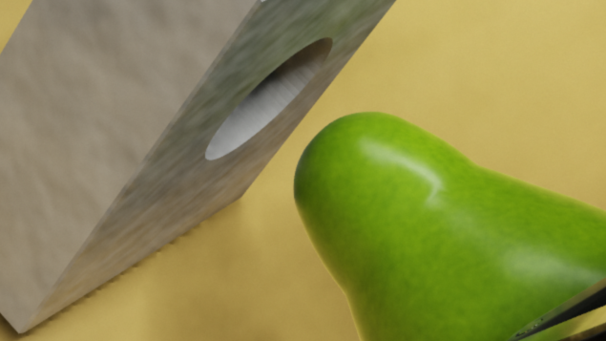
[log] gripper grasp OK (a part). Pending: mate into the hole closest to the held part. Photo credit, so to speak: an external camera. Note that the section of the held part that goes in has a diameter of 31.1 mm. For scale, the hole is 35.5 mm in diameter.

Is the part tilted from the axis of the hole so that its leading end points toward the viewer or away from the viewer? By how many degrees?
1 degree away
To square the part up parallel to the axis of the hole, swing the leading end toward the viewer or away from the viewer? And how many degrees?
1 degree toward
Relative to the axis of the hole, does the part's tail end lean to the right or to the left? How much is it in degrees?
1 degree right
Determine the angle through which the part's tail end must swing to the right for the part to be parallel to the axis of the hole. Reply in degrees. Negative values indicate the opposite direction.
-1
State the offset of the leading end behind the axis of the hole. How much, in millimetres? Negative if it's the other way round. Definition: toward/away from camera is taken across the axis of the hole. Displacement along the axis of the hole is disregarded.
1.1
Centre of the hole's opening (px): (269, 99)
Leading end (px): (319, 136)
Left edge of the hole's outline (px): (206, 159)
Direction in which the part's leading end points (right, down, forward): [-0.69, -0.70, 0.19]
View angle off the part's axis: 80 degrees
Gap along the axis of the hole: 12.5 mm
